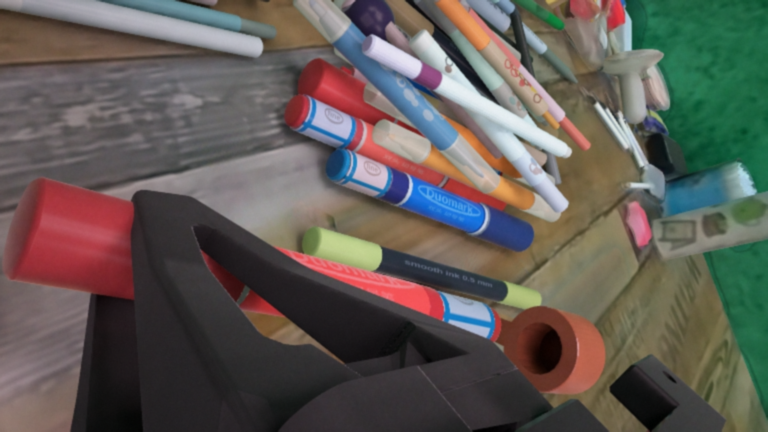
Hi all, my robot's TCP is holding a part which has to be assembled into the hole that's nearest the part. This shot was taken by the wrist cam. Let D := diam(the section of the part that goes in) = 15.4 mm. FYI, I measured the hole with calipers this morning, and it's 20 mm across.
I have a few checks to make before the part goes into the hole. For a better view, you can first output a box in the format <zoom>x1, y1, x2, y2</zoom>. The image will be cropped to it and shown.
<zoom>400, 222, 610, 432</zoom>
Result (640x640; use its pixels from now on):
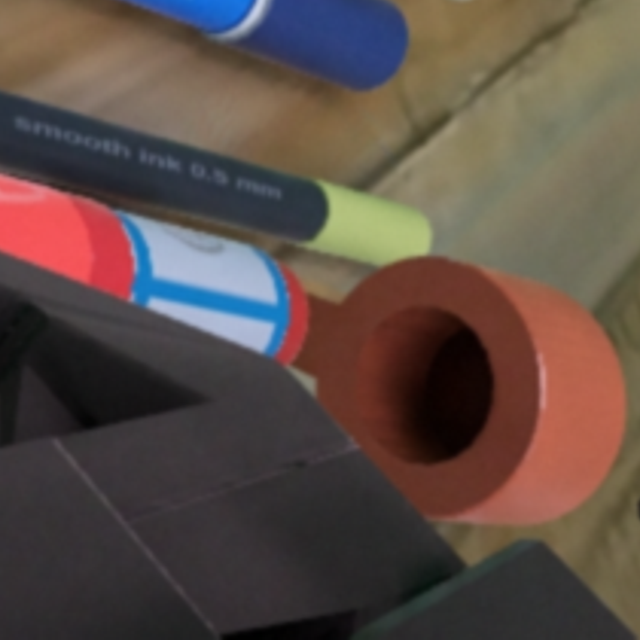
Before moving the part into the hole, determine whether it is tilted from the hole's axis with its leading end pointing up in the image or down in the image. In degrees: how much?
down, 0.7 degrees
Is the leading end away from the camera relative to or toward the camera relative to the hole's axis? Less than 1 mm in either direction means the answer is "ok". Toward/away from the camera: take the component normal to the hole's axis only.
ok
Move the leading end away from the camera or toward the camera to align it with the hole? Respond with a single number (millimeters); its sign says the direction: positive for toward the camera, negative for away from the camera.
-0.1
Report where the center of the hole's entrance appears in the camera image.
(422, 384)
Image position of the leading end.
(263, 318)
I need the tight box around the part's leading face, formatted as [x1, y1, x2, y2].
[214, 258, 313, 379]
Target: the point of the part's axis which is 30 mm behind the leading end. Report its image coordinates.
(92, 281)
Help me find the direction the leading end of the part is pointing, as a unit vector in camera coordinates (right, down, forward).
[0.71, 0.25, 0.65]
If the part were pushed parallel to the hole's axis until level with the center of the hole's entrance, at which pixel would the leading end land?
(427, 349)
